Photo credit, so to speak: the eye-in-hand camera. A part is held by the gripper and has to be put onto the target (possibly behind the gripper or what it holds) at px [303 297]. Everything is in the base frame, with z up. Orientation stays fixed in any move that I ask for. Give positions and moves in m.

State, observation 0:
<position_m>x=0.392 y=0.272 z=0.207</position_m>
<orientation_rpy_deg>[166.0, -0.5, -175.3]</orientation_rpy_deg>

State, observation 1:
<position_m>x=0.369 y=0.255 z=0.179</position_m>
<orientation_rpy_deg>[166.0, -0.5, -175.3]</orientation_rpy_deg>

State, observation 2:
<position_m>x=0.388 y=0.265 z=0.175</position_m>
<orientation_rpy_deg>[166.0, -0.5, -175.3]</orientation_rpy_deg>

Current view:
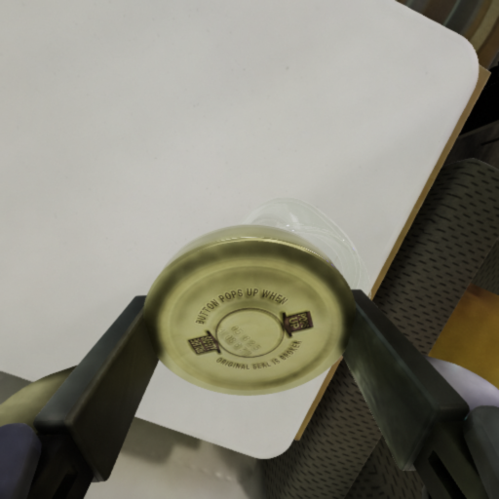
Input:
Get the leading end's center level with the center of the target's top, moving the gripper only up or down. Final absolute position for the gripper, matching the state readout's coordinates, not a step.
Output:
x=0.388 y=0.265 z=0.165
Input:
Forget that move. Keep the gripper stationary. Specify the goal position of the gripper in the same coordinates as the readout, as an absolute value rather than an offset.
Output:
x=0.388 y=0.265 z=0.175
